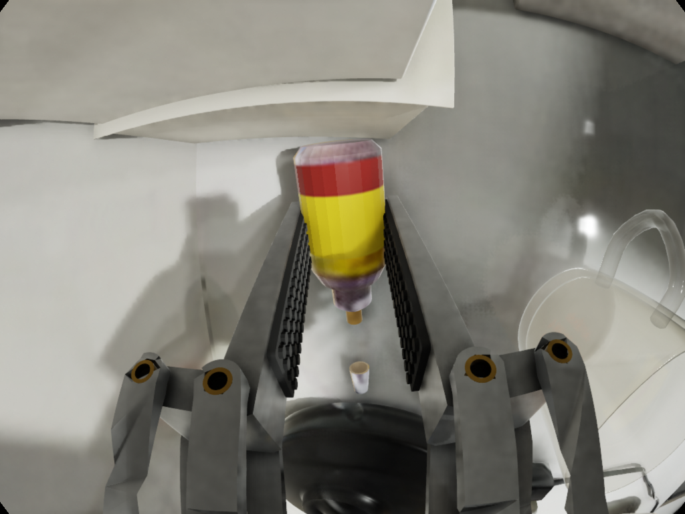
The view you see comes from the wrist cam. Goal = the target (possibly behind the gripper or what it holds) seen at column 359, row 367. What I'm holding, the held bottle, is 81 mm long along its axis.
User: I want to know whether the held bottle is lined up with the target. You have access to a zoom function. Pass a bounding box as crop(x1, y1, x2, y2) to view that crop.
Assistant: crop(280, 250, 420, 390)
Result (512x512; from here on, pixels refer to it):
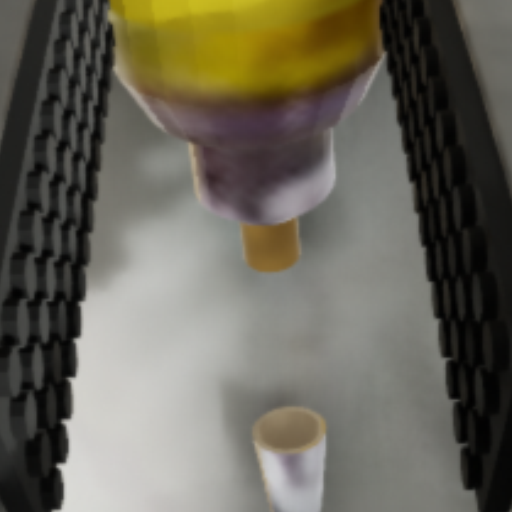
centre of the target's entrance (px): [289, 429]
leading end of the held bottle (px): [272, 254]
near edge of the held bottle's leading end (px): [273, 272]
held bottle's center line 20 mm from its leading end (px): [259, 124]
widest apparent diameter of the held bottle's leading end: 57 px
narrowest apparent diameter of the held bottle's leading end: 35 px
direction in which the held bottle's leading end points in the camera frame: [0.10, 0.90, 0.43]
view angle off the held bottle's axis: 51.7°
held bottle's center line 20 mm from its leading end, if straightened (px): [259, 114]
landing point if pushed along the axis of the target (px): [287, 429]
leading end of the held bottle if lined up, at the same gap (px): [273, 254]
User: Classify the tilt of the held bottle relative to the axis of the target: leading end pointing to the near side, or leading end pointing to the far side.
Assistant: far side
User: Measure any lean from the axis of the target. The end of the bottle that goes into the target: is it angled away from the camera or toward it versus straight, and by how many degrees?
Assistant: Away from the camera, 7.6°
